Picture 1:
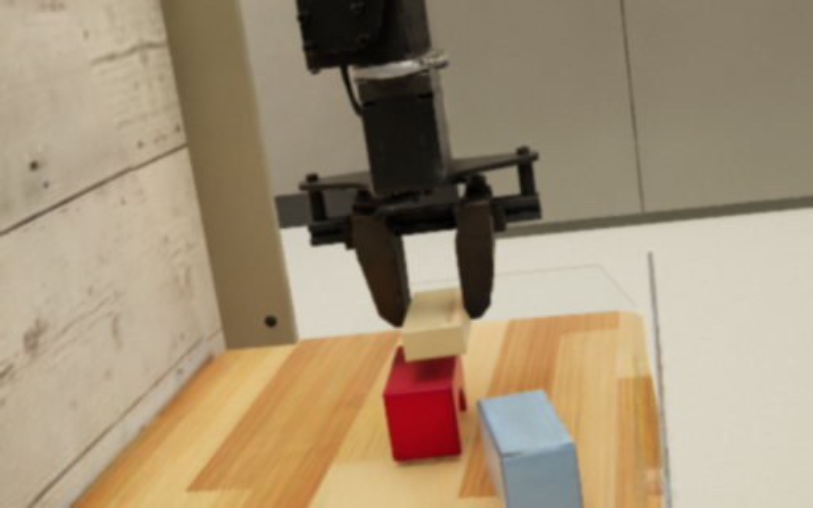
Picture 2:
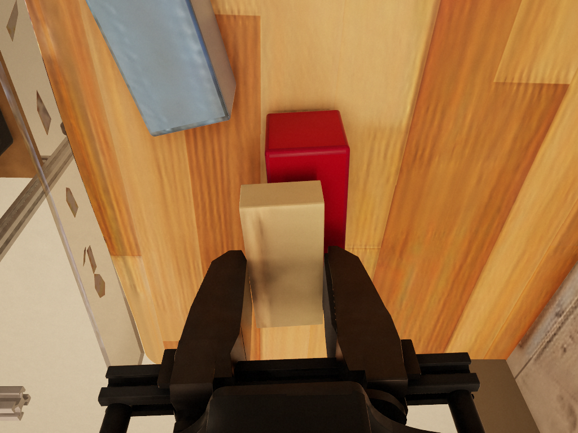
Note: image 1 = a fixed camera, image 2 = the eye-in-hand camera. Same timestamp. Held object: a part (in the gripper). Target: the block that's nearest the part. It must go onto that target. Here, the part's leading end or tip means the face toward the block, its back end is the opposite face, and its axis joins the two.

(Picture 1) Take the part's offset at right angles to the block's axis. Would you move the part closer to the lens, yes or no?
Yes
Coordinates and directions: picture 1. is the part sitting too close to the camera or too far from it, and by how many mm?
too far from the camera, 2.9 mm
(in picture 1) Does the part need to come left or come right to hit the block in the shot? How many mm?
Left, 9.8 mm
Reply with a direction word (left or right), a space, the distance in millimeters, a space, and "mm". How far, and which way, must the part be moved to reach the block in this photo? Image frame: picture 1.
left 9.8 mm
